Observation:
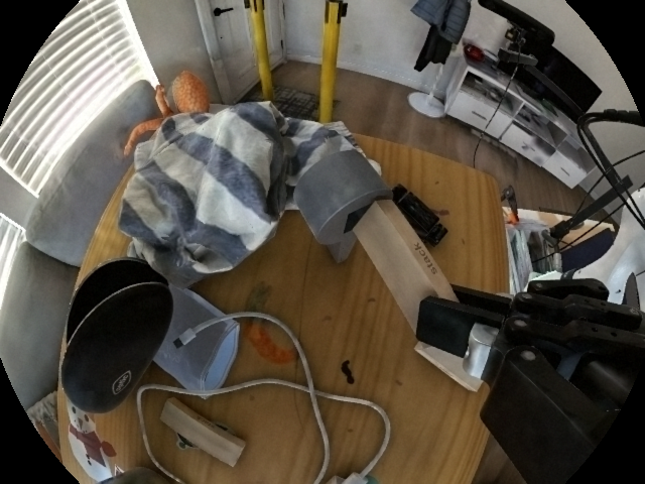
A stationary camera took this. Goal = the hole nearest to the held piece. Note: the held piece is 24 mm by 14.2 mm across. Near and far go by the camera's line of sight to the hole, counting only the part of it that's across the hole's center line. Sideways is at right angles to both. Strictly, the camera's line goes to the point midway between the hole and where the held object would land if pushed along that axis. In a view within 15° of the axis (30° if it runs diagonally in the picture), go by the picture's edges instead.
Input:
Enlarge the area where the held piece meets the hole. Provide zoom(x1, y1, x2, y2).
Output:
zoom(300, 150, 480, 330)
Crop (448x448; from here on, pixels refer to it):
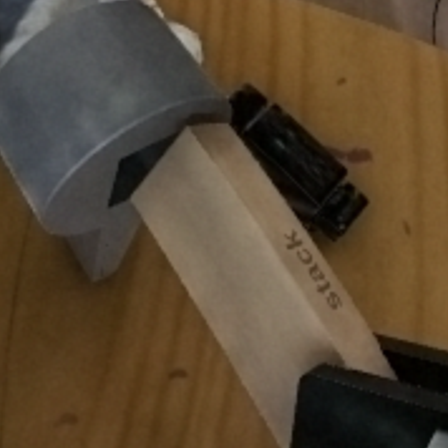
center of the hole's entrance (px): (141, 172)
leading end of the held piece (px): (177, 159)
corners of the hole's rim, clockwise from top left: (119, 159), (180, 130), (159, 183), (106, 209)
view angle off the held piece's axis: 68 degrees
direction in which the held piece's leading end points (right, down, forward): [-0.45, -0.81, 0.38]
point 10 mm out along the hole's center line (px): (165, 208)
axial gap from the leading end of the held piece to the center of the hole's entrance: 3.2 mm
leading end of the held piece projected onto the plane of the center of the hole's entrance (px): (169, 148)

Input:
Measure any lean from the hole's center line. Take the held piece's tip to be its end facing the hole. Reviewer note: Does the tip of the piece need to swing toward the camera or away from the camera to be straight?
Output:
The tip needs to swing 4° toward the camera.

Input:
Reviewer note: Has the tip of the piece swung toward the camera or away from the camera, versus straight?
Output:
The tip has swung 4° away from the camera.

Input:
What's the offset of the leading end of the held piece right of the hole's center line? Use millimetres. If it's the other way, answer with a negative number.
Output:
8.3

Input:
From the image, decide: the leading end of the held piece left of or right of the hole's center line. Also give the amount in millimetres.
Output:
right, 8.3 mm

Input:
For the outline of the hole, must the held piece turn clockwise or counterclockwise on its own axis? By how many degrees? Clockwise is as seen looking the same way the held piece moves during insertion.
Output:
counterclockwise, 27 degrees
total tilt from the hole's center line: 4 degrees
